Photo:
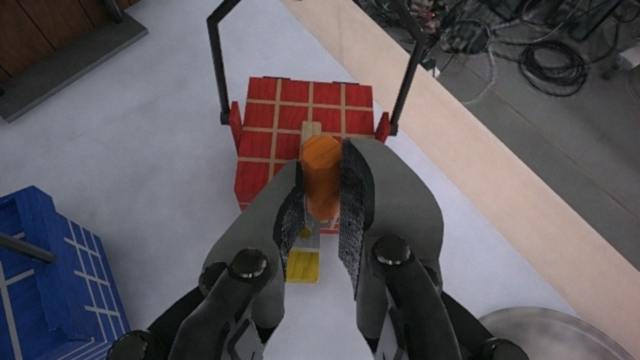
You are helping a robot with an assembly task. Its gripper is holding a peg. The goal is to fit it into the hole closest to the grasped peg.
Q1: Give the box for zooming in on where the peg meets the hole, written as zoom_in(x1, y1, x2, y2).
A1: zoom_in(270, 150, 370, 250)
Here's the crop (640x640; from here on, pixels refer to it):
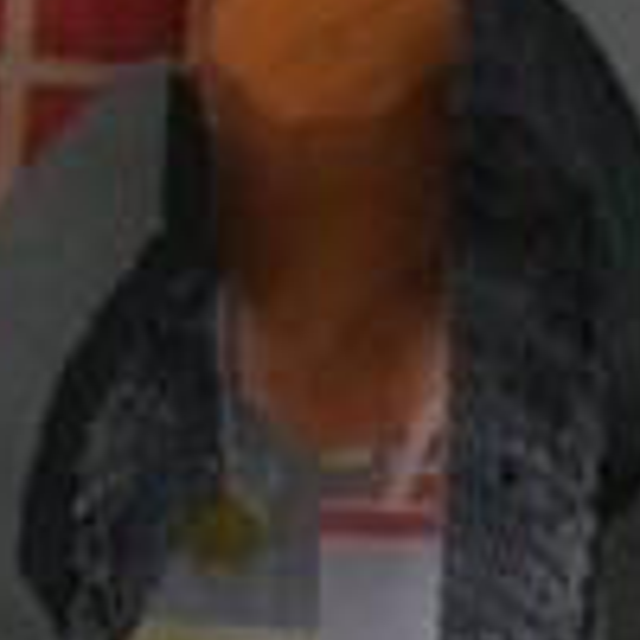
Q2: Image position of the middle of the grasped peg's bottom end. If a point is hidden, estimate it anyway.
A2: [346, 445]
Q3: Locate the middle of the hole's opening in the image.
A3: [220, 515]
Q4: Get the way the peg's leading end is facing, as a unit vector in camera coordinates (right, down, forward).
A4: [0.02, 0.47, 0.88]
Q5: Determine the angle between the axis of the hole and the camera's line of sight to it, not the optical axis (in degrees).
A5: 17
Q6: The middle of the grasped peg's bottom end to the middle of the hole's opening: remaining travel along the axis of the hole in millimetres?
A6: 16.6 mm
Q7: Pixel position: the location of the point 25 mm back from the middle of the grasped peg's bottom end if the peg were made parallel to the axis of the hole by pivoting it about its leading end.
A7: [383, 314]
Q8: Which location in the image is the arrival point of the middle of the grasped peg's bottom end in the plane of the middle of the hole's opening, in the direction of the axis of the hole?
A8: [326, 514]
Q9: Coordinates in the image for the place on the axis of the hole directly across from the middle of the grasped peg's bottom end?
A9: [230, 446]
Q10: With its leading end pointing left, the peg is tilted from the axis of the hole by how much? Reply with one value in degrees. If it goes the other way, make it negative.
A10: -6
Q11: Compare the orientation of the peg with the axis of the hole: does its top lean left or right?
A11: Left
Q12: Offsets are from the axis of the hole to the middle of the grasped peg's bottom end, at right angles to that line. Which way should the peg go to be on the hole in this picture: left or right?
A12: left
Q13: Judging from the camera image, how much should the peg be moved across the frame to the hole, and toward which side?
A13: 8.2 mm toward the left
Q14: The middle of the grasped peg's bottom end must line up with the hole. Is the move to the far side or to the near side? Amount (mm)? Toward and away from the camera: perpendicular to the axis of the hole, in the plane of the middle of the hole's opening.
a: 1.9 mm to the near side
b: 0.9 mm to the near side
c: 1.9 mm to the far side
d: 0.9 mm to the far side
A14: a
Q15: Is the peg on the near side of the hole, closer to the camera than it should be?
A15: No
